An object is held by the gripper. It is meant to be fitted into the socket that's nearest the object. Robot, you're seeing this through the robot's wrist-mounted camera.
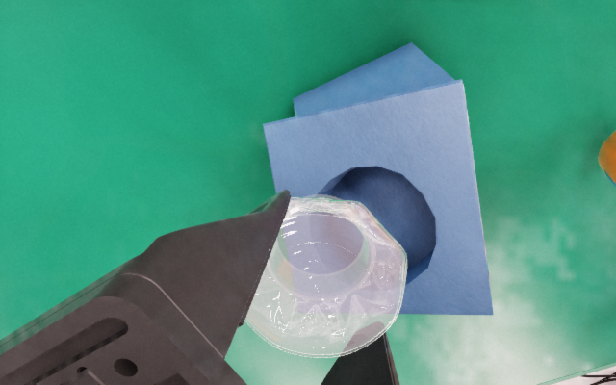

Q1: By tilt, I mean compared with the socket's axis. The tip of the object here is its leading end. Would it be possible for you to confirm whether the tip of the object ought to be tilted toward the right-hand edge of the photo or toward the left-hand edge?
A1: It ought to be tilted toward the right-hand edge.
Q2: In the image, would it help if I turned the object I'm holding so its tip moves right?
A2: Yes
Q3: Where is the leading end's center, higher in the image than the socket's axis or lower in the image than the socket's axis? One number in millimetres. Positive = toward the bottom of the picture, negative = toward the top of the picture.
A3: 3
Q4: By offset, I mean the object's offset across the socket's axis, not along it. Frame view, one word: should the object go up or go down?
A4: up
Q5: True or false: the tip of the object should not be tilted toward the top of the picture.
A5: True
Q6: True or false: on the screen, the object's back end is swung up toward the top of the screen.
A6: False
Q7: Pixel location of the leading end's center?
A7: [320, 237]
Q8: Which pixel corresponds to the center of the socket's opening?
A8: [368, 230]
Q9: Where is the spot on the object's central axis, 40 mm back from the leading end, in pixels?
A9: [317, 288]
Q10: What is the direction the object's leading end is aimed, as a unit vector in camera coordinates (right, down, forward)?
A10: [0.05, -0.35, 0.94]
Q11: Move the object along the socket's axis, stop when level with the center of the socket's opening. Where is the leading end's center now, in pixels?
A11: [326, 232]
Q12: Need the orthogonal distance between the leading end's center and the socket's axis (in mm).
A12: 21 mm
